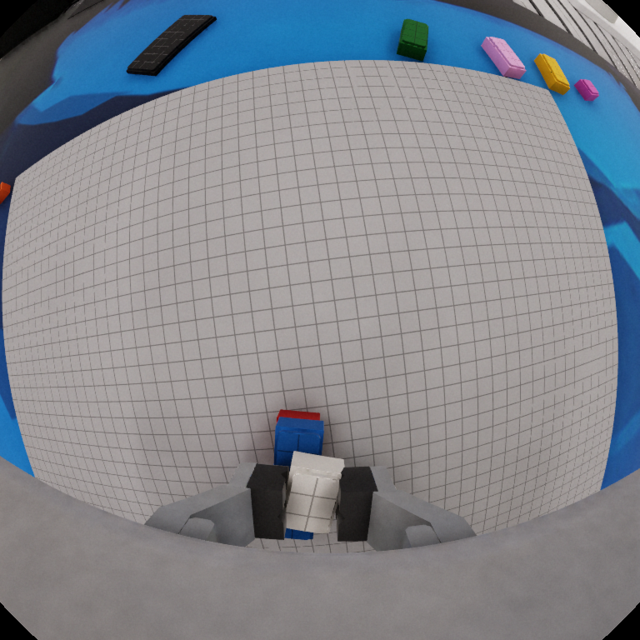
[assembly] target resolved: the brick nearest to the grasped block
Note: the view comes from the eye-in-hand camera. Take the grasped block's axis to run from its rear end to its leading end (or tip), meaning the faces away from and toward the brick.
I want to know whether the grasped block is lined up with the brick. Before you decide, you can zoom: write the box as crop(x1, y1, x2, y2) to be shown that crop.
crop(210, 320, 450, 560)
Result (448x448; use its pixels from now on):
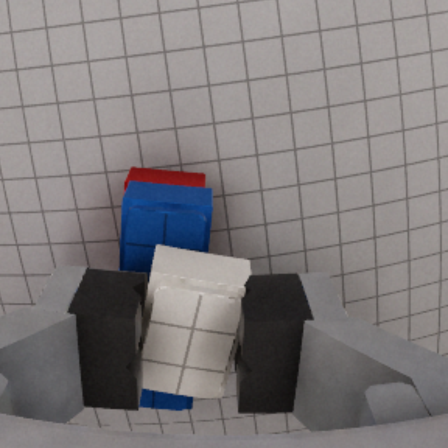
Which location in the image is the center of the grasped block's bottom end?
[190, 309]
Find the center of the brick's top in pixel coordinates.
[158, 322]
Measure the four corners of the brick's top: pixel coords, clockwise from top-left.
[125, 207], [207, 215], [187, 413], [118, 405]
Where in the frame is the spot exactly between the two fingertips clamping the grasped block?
[192, 305]
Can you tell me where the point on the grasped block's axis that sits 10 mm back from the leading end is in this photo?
[188, 342]
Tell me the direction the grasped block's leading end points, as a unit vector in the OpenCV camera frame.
[0.00, -0.02, 1.00]
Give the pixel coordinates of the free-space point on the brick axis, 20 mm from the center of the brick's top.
[147, 390]
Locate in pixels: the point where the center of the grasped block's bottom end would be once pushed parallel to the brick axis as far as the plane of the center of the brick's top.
[190, 300]
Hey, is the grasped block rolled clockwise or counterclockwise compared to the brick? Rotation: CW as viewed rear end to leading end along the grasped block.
clockwise
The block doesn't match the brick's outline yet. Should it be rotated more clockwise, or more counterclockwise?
It should be rotated more counterclockwise.
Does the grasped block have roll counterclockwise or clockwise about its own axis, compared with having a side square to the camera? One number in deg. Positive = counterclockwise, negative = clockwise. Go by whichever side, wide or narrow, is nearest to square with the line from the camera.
-8
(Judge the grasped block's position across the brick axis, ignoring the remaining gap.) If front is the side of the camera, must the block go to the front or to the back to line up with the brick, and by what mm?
To the back, 5.8 mm.
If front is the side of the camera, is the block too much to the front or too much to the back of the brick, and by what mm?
Too much to the front, 5.8 mm.
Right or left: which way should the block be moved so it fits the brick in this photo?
left
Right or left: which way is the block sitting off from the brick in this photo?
right
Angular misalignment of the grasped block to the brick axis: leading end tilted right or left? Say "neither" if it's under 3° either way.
neither
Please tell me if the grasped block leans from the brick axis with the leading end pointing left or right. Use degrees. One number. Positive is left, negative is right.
0
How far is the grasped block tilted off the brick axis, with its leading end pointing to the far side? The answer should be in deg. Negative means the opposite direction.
-1
